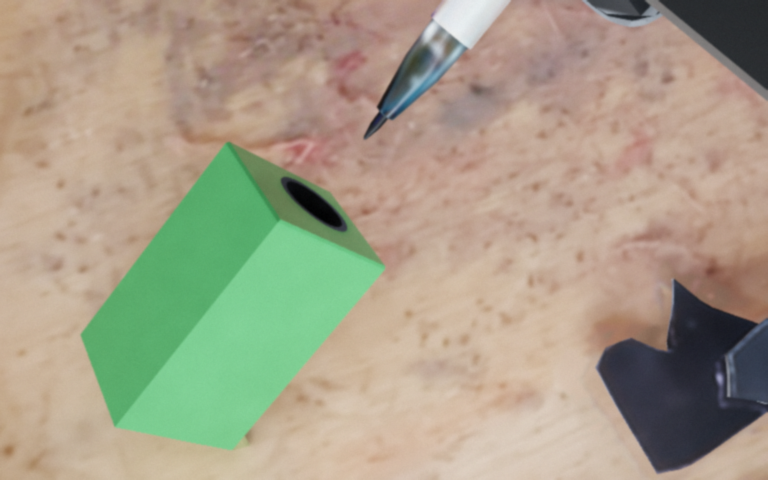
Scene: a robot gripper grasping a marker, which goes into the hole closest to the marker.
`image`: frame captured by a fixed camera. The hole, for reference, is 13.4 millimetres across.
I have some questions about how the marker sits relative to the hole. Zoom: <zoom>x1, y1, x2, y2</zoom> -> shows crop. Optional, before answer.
<zoom>170, 0, 520, 350</zoom>
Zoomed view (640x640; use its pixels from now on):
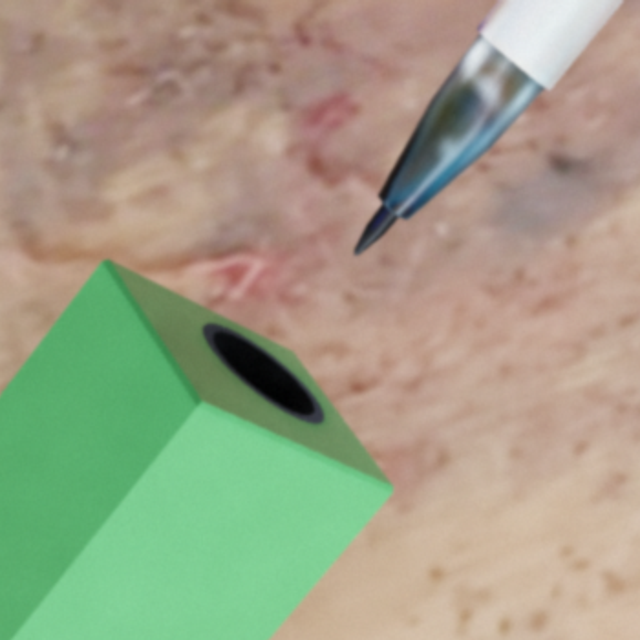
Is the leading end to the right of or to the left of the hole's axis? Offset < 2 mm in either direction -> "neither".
neither
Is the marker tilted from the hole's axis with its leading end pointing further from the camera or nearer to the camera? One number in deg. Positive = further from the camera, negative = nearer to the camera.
-1
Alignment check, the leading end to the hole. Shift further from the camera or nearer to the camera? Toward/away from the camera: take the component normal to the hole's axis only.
Further
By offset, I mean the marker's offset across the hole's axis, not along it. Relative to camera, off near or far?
Near
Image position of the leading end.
(354, 255)
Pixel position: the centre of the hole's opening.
(264, 373)
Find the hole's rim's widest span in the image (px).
127
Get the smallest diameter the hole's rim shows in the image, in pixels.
33
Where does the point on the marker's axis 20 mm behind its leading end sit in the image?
(479, 100)
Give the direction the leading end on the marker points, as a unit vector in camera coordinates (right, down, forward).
[-0.63, 0.74, 0.23]
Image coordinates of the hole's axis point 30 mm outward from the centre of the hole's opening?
(443, 150)
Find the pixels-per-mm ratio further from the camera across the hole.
2.4
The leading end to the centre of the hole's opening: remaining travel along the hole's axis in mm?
16 mm
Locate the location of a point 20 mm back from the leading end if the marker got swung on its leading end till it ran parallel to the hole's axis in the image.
(479, 99)
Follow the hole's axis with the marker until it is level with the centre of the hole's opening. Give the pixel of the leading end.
(256, 377)
